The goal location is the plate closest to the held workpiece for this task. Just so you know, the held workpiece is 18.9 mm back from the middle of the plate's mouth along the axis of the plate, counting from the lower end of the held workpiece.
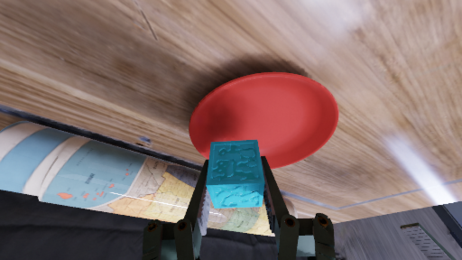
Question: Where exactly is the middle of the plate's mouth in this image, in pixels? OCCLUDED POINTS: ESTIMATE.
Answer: [260, 138]
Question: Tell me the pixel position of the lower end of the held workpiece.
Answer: [235, 155]
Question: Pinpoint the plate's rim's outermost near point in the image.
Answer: [261, 76]
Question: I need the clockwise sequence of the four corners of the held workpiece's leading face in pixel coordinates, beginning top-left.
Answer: [210, 142], [257, 139], [256, 166], [217, 168]
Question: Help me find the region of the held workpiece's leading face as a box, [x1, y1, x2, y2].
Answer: [210, 139, 257, 168]
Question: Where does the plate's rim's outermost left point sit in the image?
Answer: [194, 143]
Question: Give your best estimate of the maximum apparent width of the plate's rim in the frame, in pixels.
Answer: 147 px
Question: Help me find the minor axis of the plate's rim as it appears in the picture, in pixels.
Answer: 93 px
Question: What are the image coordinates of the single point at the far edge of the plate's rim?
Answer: [260, 169]
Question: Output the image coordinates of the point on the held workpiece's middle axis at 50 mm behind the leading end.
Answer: [236, 197]
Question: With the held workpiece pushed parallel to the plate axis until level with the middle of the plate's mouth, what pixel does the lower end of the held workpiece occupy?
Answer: [235, 142]
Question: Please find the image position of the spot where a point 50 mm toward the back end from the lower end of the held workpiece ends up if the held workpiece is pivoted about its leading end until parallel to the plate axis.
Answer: [236, 199]
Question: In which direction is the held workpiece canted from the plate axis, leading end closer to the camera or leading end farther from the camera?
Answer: Farther
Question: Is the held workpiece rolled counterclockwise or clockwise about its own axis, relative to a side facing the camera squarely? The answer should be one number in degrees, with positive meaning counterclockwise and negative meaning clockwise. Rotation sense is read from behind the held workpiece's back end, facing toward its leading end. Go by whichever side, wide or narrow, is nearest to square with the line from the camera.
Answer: 2
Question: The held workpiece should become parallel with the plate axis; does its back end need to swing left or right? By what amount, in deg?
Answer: Left, 1 degree
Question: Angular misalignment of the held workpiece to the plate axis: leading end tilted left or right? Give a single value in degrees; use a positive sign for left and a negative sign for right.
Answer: 1
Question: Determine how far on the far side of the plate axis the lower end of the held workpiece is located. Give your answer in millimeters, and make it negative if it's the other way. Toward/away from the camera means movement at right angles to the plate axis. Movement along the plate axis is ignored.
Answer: 4.2
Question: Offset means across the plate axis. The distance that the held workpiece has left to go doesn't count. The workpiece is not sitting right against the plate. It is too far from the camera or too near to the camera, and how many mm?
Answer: Too far from the camera, by 4.2 mm.
